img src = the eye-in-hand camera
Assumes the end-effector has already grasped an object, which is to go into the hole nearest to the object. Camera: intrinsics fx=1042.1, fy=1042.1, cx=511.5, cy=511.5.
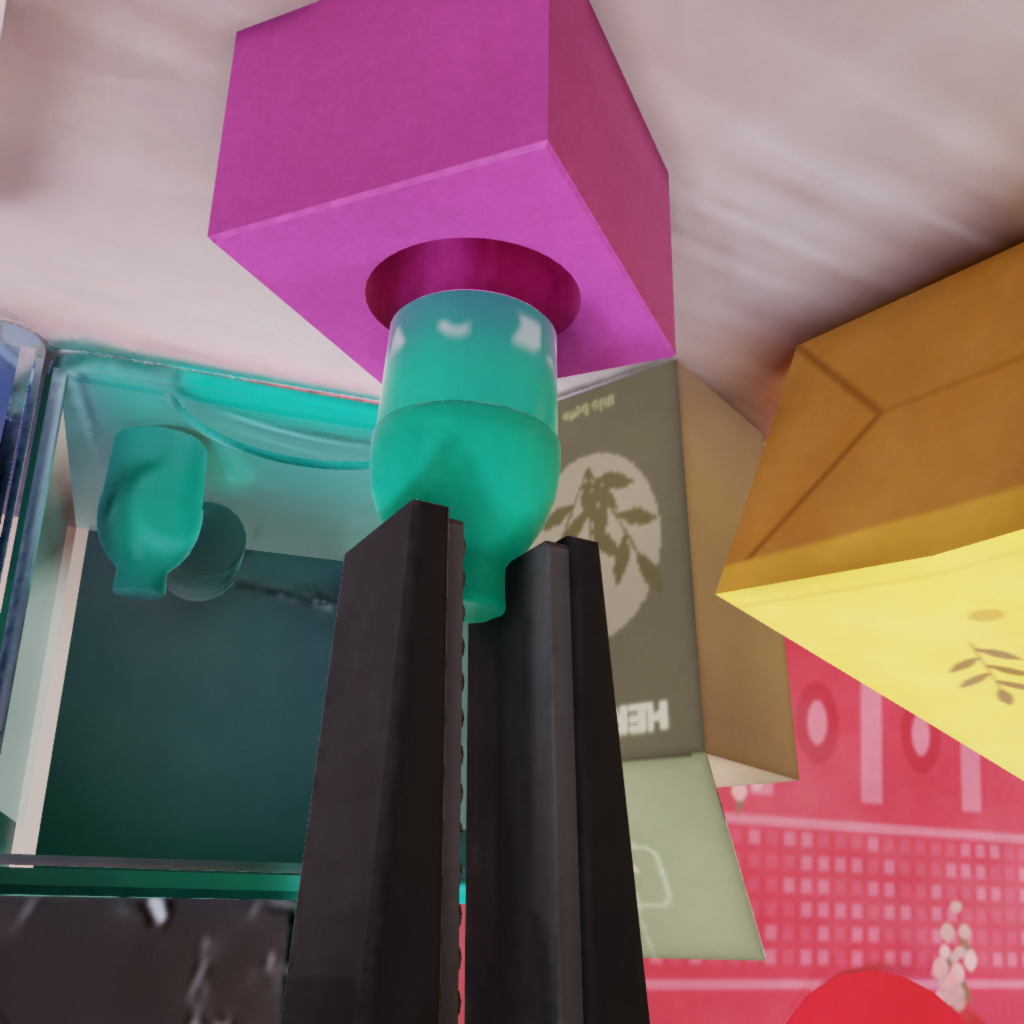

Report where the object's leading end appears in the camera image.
(473, 331)
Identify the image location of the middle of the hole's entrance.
(473, 301)
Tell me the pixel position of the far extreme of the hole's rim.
(471, 354)
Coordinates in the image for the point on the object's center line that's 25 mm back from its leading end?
(463, 495)
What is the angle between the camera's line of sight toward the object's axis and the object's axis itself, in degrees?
60.0°
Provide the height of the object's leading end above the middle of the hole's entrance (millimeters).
7 mm
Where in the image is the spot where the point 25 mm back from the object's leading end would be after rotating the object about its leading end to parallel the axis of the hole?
(467, 495)
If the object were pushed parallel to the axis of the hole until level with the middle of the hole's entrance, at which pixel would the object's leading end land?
(475, 291)
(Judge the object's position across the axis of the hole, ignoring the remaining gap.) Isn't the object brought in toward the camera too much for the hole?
Yes
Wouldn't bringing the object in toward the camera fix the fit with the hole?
No
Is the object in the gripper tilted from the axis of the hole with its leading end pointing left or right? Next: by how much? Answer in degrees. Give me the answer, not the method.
Right, 1.4°
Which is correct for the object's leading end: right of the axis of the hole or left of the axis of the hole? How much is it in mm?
0 mm
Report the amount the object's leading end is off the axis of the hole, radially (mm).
3 mm
